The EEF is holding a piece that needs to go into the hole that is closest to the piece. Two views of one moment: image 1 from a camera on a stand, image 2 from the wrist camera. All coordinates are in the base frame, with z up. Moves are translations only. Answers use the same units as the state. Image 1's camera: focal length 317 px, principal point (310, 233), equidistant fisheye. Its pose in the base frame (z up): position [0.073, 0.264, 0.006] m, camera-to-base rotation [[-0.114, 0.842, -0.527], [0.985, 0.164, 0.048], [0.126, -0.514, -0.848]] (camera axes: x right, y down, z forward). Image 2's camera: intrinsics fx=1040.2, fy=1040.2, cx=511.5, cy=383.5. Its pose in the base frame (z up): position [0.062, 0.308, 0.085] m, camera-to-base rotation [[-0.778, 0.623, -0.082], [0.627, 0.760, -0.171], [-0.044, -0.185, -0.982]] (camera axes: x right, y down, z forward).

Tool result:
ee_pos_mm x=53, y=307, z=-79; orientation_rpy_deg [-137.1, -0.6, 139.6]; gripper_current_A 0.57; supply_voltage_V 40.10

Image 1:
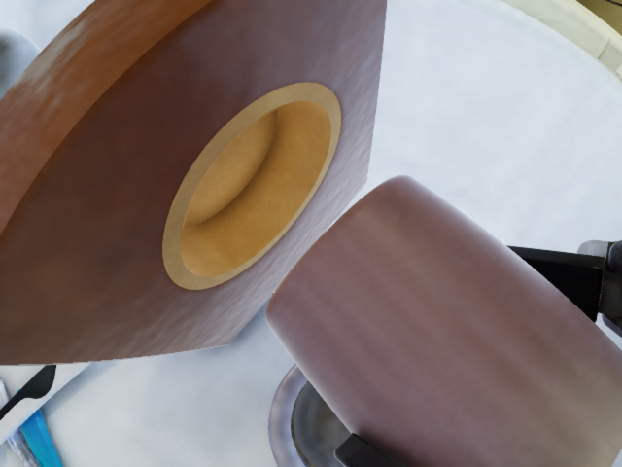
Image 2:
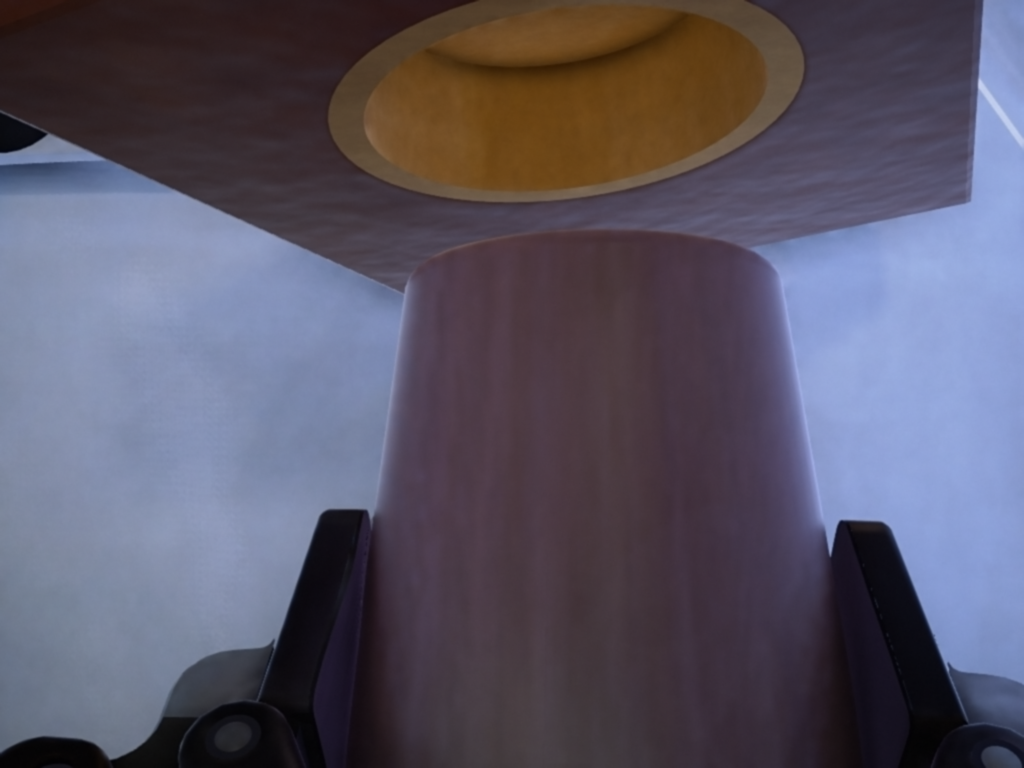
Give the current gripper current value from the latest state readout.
0.57 A
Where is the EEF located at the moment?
x=53, y=307, z=-79
